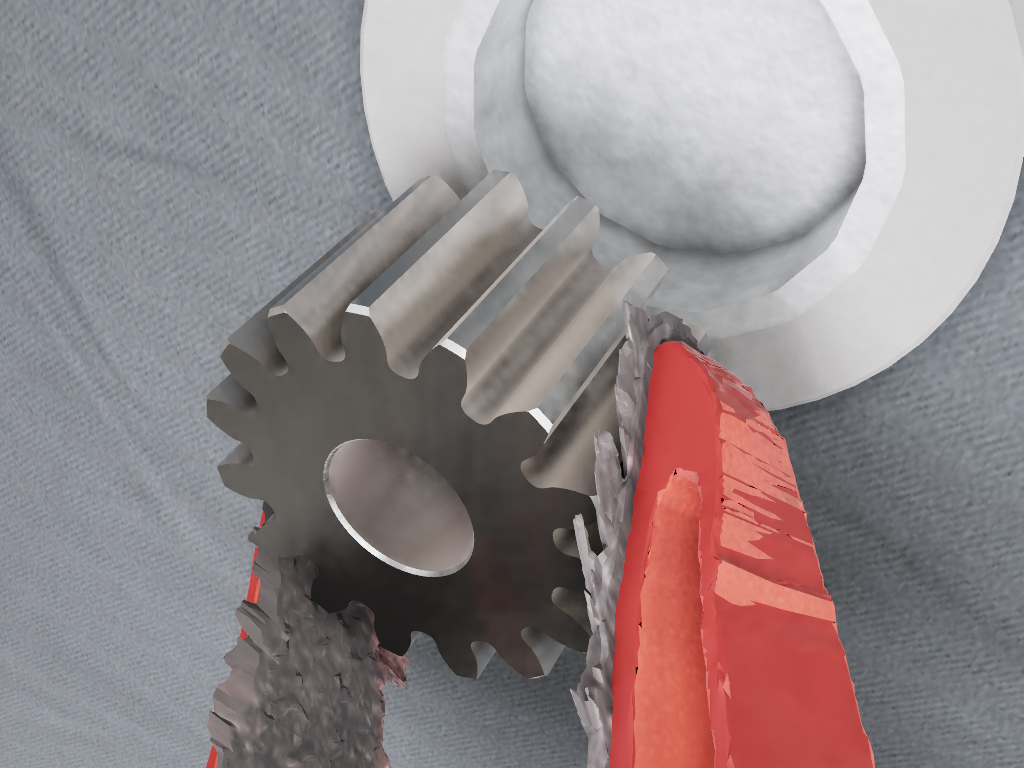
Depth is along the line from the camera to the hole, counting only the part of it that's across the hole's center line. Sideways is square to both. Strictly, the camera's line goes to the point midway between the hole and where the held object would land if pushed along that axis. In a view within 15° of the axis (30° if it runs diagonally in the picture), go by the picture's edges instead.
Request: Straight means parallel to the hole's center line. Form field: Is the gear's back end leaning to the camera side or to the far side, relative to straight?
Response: The back end leans 4° to the far side.
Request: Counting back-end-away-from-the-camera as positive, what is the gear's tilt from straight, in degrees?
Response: 4 degrees
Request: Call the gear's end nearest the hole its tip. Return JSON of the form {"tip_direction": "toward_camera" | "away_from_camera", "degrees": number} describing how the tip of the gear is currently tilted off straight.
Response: {"tip_direction": "toward_camera", "degrees": 4}
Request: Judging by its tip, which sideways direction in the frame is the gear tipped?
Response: Right
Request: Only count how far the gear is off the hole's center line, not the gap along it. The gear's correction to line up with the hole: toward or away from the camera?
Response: Toward
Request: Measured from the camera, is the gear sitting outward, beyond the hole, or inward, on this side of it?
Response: Outward
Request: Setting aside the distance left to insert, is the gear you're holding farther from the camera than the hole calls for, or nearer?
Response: Farther
